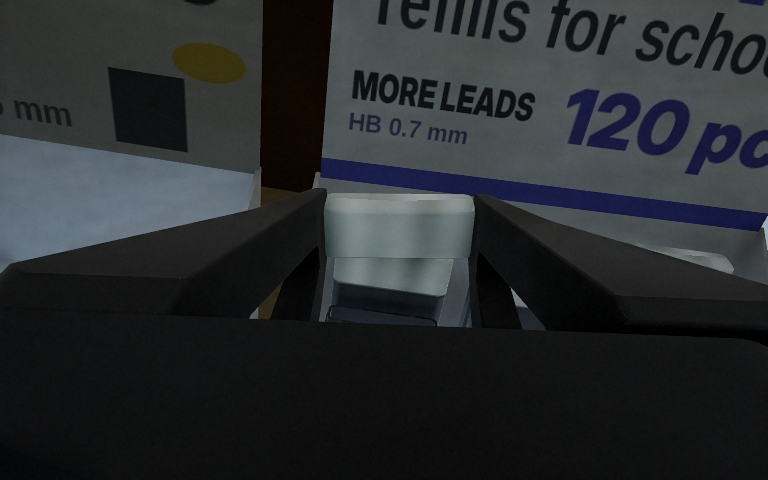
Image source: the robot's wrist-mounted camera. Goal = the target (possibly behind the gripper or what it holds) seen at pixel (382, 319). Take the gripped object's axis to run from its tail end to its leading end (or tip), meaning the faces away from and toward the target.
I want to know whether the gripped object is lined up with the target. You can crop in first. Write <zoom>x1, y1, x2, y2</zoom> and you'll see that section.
<zoom>230, 110, 600, 480</zoom>
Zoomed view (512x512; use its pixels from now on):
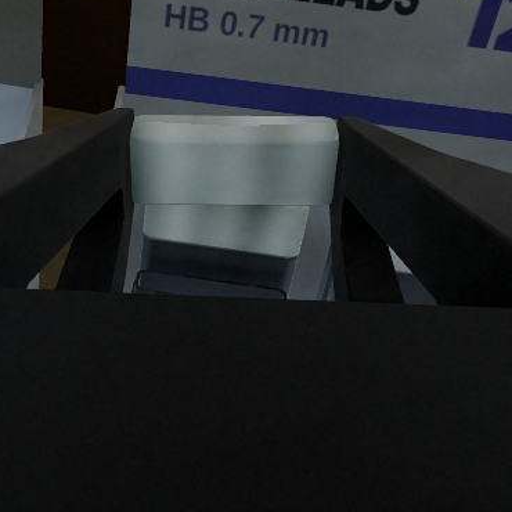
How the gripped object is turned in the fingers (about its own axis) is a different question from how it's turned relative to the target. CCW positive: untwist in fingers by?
-2.2°
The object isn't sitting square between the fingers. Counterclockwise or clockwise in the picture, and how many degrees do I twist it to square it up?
Clockwise, 2.2°
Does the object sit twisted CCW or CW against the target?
It sits twisted 3.7° CCW.
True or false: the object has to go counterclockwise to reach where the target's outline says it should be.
False.
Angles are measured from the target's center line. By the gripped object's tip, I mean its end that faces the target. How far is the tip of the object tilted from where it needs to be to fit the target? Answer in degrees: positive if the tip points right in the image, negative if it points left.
+7.2°
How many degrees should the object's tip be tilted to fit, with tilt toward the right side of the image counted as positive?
-7.2°
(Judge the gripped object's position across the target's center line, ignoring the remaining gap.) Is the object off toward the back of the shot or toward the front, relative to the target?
Toward the front
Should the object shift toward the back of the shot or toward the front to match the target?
Toward the back
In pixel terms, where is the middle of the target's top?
(211, 289)
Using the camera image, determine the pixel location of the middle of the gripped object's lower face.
(232, 191)
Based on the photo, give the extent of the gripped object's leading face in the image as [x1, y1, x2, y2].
[129, 177, 335, 207]
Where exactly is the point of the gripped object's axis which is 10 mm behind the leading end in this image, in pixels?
(233, 137)
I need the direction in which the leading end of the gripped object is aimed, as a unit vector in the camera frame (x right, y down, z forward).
[-0.01, 0.84, 0.54]
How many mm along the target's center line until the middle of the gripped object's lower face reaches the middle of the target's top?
34 mm
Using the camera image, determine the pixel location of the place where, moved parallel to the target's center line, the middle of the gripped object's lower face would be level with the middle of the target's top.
(204, 344)
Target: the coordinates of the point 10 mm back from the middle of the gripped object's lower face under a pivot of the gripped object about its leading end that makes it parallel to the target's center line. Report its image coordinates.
(241, 138)
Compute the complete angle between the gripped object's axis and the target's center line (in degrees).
7.2°
